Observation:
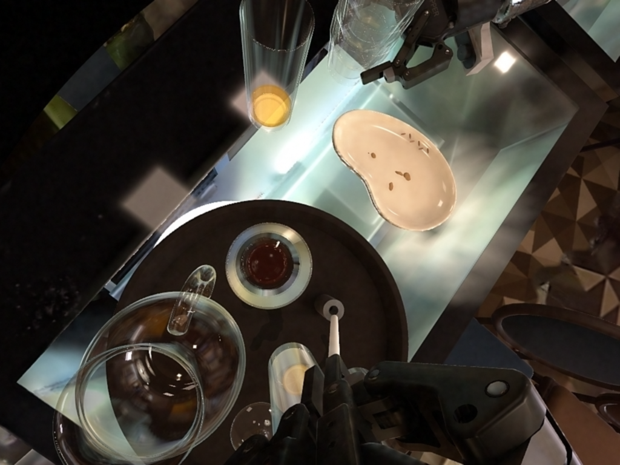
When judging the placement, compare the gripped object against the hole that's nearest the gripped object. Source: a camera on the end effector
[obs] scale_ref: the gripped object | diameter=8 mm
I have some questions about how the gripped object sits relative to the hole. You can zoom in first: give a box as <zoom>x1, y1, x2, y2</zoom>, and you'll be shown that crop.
<zoom>290, 270, 390, 370</zoom>
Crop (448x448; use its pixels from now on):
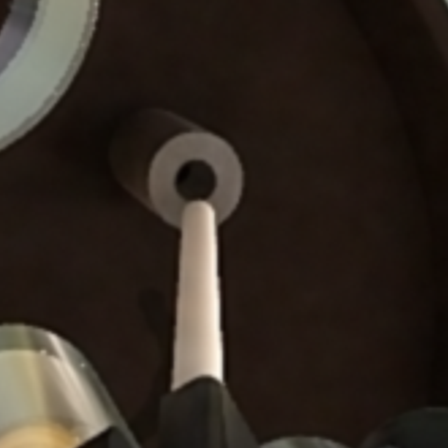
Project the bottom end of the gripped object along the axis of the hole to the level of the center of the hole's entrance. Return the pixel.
x=195, y=213
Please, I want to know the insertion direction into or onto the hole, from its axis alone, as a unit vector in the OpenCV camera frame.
[-0.19, 0.08, 0.98]
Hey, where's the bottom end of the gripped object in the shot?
x=198, y=216
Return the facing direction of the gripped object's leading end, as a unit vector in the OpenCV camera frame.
[0.08, 0.08, 0.99]
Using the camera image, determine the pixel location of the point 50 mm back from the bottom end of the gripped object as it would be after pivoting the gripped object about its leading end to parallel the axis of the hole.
x=260, y=261
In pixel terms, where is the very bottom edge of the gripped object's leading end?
x=198, y=232
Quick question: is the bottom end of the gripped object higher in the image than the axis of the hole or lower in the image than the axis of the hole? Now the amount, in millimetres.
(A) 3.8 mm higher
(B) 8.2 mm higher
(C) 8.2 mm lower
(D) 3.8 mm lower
C
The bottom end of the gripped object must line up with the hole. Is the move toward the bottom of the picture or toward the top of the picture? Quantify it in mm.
Up, 8.2 mm
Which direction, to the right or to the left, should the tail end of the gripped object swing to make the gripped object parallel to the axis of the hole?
Right
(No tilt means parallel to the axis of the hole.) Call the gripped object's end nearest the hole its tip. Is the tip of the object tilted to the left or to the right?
The tip is tilted to the right.
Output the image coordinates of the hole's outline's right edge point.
x=216, y=180
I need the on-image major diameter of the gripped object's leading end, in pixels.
32 px
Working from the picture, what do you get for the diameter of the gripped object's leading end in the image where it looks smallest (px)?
31 px
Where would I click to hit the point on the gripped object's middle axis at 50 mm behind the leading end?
x=198, y=263
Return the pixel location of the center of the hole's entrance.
x=195, y=181
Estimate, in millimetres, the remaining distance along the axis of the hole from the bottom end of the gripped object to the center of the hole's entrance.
3.2 mm
